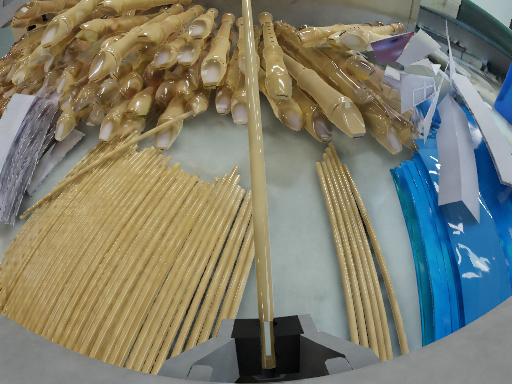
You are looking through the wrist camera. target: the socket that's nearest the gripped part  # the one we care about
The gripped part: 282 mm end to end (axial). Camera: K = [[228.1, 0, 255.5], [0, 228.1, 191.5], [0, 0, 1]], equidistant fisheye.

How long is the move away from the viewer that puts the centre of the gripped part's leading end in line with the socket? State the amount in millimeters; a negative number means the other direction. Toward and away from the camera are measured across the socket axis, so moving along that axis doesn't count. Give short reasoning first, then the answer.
Leading end at (269, 366), socket at (268, 371)
Gap along the axis ≈ 4.1 mm
Pushed straight in, it lands at (268, 374)
Its miss has a component of 2.5 px toward the viewer
Scale that way ≈ 1.3 px/mm
Offset = 2.5 / 1.3 = 1.9 mm
Answer: 1.9
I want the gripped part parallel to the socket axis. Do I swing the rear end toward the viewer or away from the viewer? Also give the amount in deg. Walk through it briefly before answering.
If it were straight, the gripped part would be seen about 55° from end-on
It's seen about 59° from end-on
Its rear end leans 59 - 55 = 4° away from the viewer, so its leading end points toward the viewer
Answer: toward, 4 degrees
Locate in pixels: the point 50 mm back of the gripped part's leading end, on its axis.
(262, 248)
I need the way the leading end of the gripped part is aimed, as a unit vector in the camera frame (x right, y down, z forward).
[0.06, 0.97, -0.23]
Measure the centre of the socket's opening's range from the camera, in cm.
10.4 cm
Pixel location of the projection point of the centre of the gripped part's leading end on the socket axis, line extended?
(268, 364)
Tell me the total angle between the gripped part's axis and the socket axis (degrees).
6 degrees
